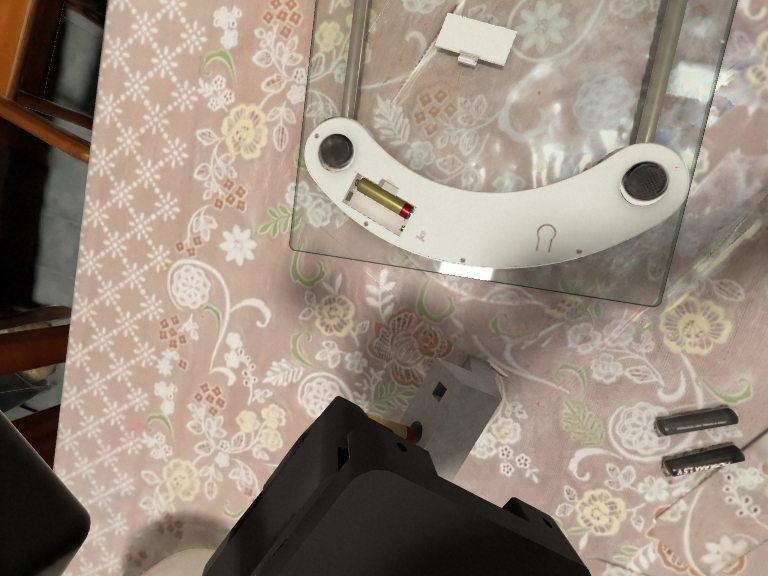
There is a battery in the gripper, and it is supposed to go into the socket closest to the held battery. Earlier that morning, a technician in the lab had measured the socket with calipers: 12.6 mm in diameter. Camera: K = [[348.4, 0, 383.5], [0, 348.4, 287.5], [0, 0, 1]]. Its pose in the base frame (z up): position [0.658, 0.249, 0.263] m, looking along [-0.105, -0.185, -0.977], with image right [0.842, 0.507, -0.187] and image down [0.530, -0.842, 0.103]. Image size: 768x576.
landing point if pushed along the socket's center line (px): (414, 438)

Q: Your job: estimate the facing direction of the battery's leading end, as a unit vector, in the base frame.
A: [0.79, -0.09, -0.61]
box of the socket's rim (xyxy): [408, 420, 422, 444]

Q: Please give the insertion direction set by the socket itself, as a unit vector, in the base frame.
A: [0.85, 0.00, -0.52]
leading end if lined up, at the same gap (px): (411, 431)

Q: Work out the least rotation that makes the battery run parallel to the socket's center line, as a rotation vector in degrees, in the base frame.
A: [3, -6, 4]

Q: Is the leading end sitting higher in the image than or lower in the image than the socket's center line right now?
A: lower

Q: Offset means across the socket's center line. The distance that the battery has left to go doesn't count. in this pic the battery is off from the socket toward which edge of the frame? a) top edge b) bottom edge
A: b
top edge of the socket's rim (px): (417, 420)
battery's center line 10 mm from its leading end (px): (397, 433)
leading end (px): (410, 437)

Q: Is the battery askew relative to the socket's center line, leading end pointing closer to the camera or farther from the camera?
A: farther

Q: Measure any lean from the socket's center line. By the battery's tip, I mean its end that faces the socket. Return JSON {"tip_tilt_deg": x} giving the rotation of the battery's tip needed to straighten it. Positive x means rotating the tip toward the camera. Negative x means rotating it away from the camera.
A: {"tip_tilt_deg": 8}
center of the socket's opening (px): (415, 432)
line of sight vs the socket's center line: 53 degrees
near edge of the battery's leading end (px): (416, 438)
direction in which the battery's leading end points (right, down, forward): [0.73, 0.43, 0.53]
